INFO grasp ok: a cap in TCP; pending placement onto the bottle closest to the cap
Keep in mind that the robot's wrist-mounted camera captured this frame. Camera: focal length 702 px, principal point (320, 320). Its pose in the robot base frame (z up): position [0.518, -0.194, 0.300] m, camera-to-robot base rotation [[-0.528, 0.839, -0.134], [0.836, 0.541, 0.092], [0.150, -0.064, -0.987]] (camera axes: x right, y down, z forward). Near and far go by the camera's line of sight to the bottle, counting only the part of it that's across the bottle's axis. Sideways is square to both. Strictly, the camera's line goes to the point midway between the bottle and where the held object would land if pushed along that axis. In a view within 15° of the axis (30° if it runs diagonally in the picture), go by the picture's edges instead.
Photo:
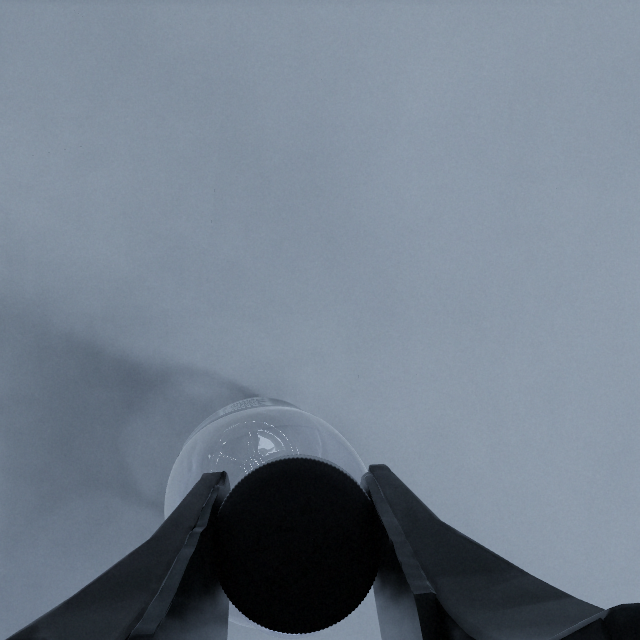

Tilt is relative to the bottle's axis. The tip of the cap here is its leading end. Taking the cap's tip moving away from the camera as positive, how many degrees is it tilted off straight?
9°

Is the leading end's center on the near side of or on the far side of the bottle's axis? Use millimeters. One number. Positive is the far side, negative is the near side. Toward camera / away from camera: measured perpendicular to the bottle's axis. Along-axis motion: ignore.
-8.7

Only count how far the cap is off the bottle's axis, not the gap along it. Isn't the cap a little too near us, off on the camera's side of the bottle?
Yes

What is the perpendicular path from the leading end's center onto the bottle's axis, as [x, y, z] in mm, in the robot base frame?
[7.7, 5.3, 0.0]

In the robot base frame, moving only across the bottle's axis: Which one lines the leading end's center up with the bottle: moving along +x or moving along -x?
+x

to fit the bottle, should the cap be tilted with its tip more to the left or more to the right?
left

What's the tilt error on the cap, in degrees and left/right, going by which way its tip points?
5° right

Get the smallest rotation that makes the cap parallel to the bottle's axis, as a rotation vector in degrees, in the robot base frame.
[-10, 1, 0]
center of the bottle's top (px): (295, 573)
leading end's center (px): (298, 534)
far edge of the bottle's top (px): (321, 630)
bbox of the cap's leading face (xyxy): [219, 454, 376, 617]
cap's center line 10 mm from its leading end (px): (297, 541)
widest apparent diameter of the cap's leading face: 163 px
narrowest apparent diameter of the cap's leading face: 156 px
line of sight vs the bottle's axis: 17°
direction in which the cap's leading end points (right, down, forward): [-0.02, 0.17, 0.99]
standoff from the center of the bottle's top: 6.8 mm
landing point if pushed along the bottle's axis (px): (294, 526)
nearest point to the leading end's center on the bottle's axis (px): (299, 584)
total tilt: 10°
